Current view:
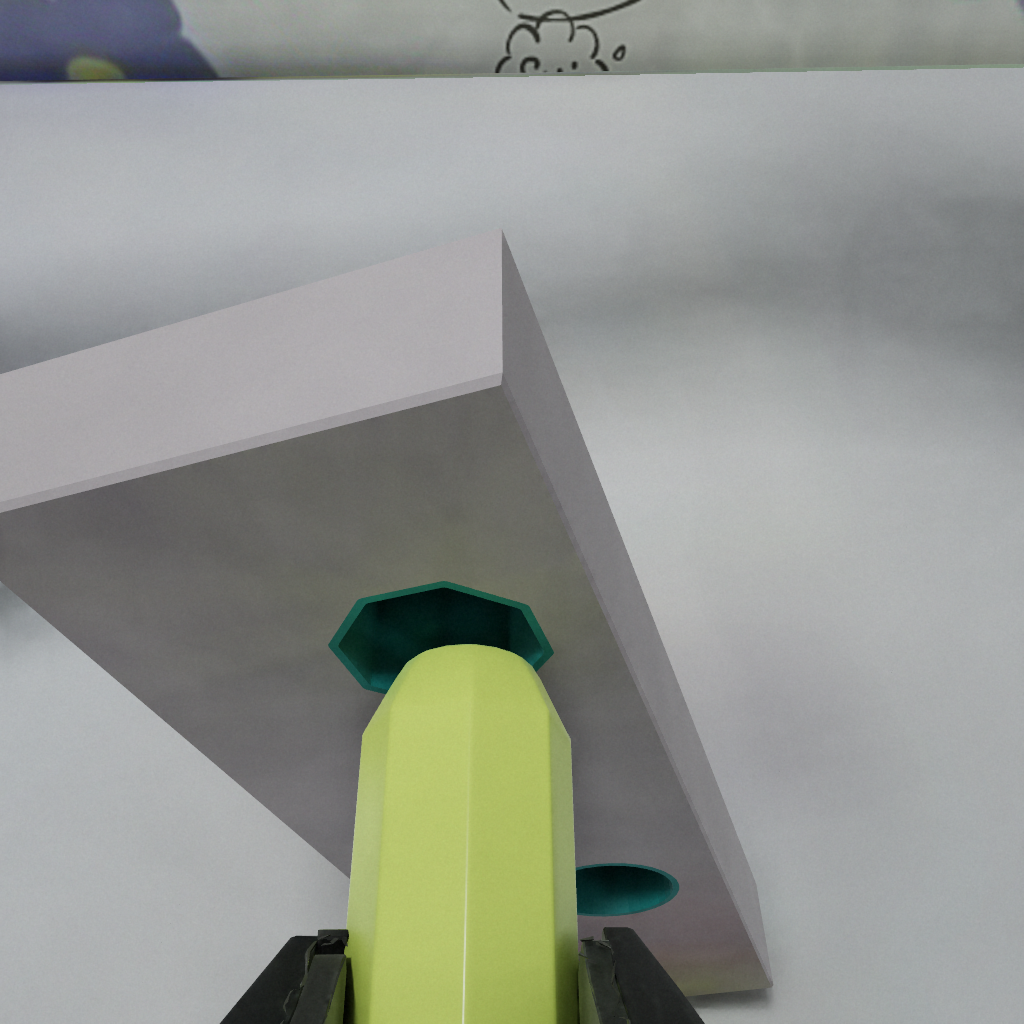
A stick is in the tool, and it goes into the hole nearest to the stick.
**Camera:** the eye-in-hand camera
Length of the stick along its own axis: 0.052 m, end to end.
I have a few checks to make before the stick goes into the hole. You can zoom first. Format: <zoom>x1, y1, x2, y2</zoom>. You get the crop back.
<zoom>190, 424, 790, 1024</zoom>
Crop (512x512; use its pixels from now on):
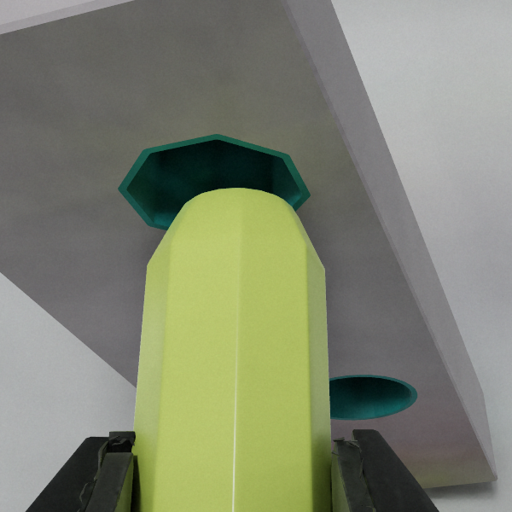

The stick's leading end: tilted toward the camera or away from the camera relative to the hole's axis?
Toward

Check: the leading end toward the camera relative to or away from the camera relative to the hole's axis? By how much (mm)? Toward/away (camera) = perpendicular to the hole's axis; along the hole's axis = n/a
Away, 0.4 mm

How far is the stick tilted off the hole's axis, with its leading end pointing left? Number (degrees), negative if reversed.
-0.1

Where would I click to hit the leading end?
(237, 211)

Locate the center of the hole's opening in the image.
(214, 192)

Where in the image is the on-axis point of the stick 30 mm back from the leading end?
(231, 492)

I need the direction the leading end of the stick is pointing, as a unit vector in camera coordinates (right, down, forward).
[0.00, -0.83, 0.56]

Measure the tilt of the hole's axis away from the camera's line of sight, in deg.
56.6°

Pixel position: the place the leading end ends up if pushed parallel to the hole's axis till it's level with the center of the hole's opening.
(238, 194)

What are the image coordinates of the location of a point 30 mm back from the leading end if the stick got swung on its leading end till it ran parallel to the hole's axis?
(232, 483)

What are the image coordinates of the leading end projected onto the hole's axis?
(214, 208)
